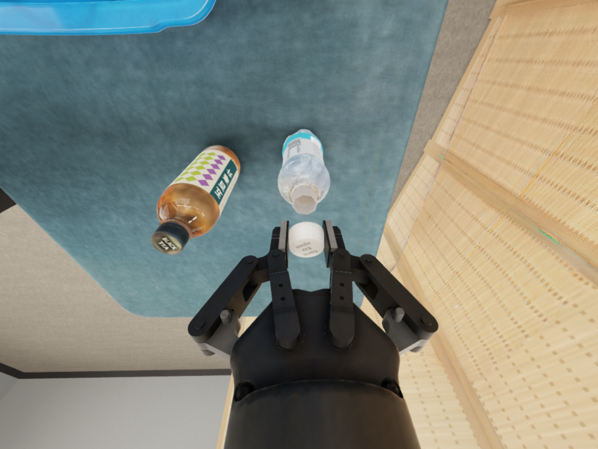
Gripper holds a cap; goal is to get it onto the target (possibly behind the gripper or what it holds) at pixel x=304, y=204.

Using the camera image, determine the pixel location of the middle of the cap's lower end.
[306, 233]
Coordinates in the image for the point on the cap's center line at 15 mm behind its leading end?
[306, 247]
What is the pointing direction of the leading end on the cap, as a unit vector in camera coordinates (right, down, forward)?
[-0.02, -0.76, 0.65]
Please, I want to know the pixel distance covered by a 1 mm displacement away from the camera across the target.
0.8
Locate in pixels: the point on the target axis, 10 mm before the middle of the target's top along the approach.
[304, 210]
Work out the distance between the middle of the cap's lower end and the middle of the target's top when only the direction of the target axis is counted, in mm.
36.4 mm
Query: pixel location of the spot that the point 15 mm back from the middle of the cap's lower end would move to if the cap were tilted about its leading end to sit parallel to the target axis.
[306, 244]
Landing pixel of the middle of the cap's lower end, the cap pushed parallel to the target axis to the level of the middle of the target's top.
[305, 209]
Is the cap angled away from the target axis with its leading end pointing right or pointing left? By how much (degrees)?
0°
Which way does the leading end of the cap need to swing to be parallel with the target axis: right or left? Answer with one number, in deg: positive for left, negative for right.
0
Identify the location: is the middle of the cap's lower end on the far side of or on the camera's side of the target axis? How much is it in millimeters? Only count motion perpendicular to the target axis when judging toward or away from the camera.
Far side, 5.6 mm
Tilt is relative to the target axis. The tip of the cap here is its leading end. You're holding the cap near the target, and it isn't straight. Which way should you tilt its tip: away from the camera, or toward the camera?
away
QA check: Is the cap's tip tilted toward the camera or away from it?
The tip is tilted 11° toward the camera.
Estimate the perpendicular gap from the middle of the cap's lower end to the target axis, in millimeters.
5.6 mm
